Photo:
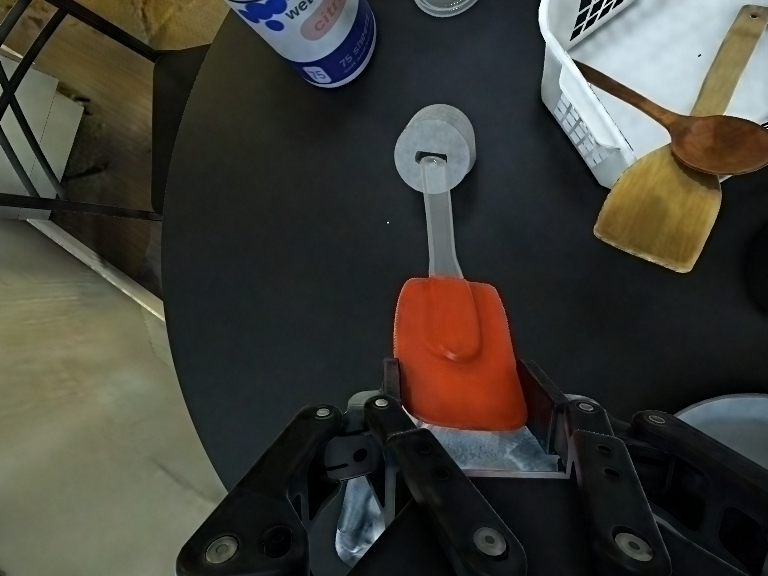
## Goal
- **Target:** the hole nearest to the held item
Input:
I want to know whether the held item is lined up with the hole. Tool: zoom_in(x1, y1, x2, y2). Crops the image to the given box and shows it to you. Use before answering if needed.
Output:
zoom_in(370, 120, 470, 220)
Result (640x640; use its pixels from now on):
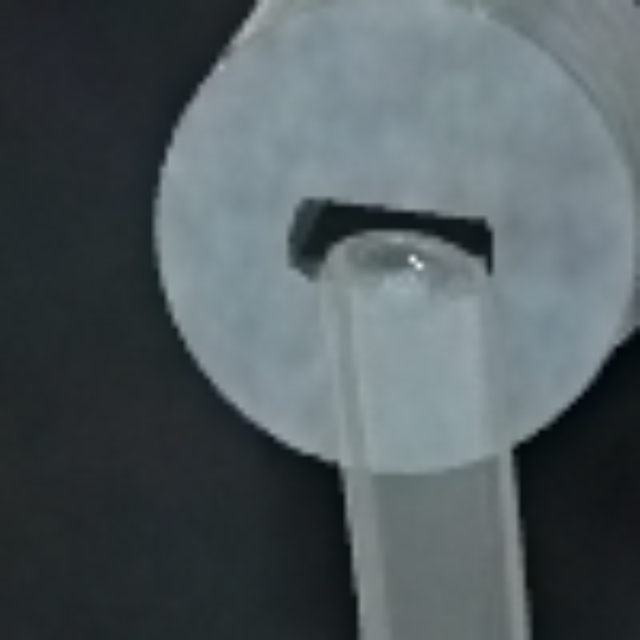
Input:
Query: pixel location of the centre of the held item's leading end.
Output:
(398, 244)
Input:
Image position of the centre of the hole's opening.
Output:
(390, 249)
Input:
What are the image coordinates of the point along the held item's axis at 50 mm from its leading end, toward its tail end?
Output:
(420, 413)
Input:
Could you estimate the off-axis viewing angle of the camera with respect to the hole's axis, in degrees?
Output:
24°
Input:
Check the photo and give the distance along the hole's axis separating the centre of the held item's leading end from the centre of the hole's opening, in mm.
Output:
3.1 mm
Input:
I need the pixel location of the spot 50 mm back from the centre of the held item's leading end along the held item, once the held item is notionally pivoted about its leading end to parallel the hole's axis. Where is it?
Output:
(325, 401)
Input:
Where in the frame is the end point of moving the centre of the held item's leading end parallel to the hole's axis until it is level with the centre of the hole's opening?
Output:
(402, 236)
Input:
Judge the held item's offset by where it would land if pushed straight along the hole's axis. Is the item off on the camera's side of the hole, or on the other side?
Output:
the camera's side
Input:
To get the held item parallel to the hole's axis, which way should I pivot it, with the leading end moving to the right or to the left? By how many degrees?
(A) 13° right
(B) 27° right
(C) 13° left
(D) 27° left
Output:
A
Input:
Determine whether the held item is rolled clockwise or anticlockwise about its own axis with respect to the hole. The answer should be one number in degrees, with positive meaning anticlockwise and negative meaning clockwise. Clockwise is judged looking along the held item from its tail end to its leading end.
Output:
-3
